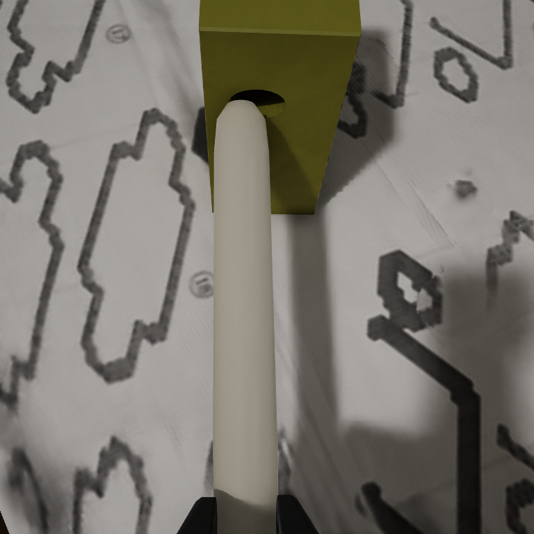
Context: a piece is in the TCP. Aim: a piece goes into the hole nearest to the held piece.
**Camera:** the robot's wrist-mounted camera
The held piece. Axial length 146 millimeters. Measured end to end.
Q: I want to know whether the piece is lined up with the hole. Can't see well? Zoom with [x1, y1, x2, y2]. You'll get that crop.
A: [90, 0, 390, 300]
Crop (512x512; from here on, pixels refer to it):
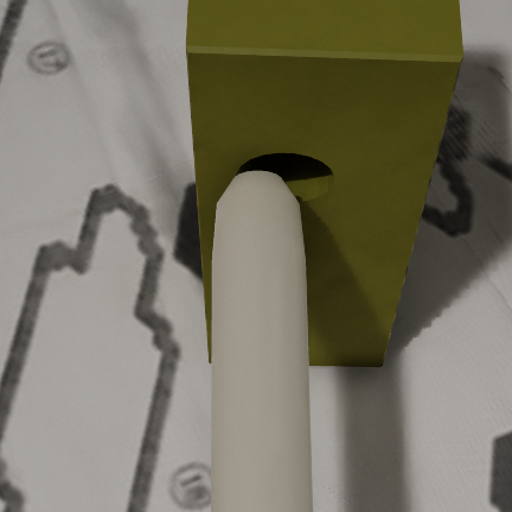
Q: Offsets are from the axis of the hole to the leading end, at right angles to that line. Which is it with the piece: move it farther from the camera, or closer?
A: Move it farther from the camera, 1.7 mm.
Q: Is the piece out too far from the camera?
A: No
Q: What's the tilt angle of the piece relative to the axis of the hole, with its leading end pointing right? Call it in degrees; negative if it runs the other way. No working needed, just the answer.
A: -2
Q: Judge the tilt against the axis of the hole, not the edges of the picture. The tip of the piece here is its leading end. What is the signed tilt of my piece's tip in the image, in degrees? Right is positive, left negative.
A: -2°
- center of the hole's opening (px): (285, 178)
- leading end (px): (257, 182)
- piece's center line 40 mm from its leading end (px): (261, 454)
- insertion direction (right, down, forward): [0.00, -0.92, 0.38]
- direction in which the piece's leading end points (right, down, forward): [-0.03, -0.92, 0.38]
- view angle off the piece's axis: 53°
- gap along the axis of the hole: 2.0 mm
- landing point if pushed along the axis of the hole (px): (258, 170)
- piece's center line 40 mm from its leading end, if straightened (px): (253, 453)
